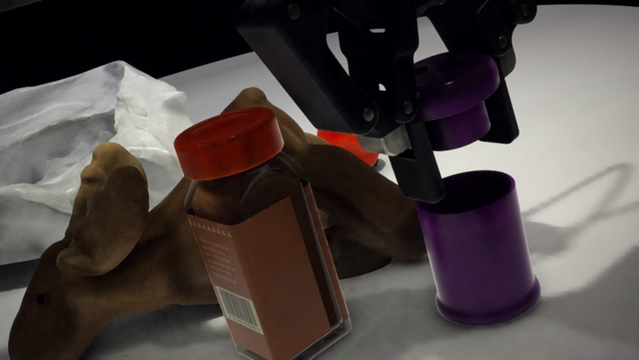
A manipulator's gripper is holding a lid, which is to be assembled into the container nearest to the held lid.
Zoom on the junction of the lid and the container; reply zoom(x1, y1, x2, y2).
zoom(340, 60, 580, 300)
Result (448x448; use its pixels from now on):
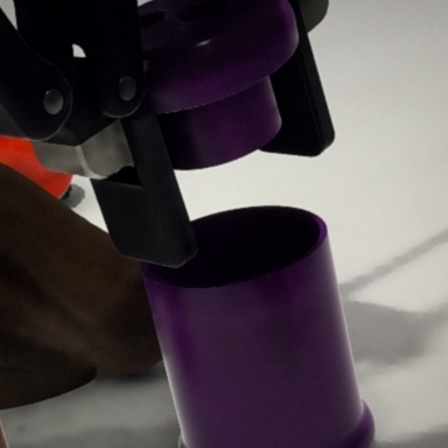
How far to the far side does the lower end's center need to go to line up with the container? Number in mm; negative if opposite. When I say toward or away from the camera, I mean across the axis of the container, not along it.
-2.1
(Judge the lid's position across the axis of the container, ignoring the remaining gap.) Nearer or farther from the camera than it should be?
farther
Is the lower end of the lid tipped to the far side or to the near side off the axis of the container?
Far side
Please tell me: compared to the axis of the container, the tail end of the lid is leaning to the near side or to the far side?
Near side
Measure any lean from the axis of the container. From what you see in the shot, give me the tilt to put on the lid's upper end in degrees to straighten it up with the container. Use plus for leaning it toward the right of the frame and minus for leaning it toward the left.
4°
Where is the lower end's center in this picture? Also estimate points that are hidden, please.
[216, 138]
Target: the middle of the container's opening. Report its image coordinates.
[231, 244]
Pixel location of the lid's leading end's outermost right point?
[280, 119]
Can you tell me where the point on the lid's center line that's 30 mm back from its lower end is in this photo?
[179, 14]
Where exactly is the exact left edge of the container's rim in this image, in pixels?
[146, 263]
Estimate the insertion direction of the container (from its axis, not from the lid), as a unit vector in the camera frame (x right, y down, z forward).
[0.27, 0.90, 0.34]
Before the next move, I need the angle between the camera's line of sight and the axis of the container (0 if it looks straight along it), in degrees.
67 degrees
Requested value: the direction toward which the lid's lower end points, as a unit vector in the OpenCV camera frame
[0.34, 0.86, 0.39]
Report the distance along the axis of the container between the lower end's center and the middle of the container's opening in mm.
25.0 mm
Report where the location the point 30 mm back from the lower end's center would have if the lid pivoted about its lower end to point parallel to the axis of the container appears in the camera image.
[187, 9]
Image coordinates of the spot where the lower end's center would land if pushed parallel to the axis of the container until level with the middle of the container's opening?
[239, 239]
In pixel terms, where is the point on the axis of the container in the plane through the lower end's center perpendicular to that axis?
[209, 143]
